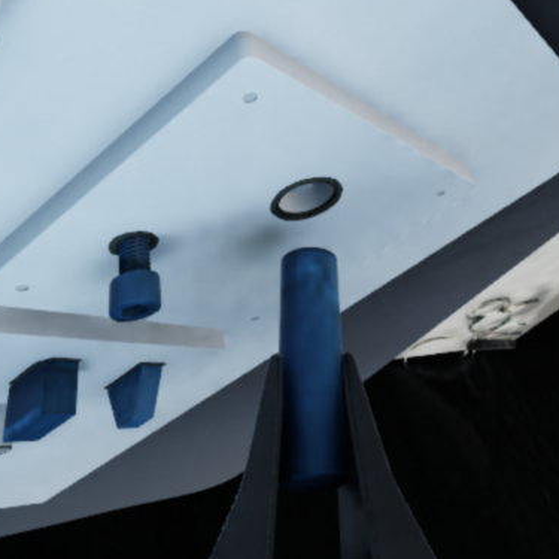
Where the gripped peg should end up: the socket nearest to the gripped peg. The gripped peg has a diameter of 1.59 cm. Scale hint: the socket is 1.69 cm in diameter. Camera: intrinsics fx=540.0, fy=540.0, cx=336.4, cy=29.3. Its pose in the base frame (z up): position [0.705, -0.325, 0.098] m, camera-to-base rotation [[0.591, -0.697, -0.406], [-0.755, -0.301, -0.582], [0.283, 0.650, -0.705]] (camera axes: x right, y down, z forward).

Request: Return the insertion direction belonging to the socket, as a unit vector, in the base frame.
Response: [0.00, 0.00, -1.00]
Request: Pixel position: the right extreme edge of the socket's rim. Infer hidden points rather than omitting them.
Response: (334, 190)
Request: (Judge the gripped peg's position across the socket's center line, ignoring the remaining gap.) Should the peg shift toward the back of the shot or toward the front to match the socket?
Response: Toward the front
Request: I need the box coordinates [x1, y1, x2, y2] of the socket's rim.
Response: [279, 182, 334, 215]
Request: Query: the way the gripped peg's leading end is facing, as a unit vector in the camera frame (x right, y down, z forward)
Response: [-0.05, -0.66, 0.75]
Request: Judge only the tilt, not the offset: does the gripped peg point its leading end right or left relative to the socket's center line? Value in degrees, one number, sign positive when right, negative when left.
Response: +13.1
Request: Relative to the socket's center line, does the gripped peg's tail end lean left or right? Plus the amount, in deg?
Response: left, 13.1 degrees
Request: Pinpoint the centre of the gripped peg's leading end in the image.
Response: (309, 259)
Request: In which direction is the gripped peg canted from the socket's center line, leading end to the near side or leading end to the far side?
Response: far side
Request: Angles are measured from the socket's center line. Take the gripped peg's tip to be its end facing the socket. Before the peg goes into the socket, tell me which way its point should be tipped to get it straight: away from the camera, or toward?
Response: Toward
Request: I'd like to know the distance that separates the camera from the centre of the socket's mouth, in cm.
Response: 16.8 cm
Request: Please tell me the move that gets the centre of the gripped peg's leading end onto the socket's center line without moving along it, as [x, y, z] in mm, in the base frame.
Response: [7.1, 1.2, 0.0]
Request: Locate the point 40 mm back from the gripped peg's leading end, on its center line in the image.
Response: (311, 430)
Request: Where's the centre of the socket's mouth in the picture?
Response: (307, 199)
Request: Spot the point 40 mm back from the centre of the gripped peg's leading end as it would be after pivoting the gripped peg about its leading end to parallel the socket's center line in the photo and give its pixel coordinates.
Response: (351, 423)
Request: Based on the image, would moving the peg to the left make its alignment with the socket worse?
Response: Yes
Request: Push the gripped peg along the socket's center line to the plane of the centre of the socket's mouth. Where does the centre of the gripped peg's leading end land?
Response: (296, 213)
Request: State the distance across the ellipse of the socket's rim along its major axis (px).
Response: 58 px
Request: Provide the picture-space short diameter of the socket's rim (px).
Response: 29 px
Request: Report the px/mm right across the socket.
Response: 3.4
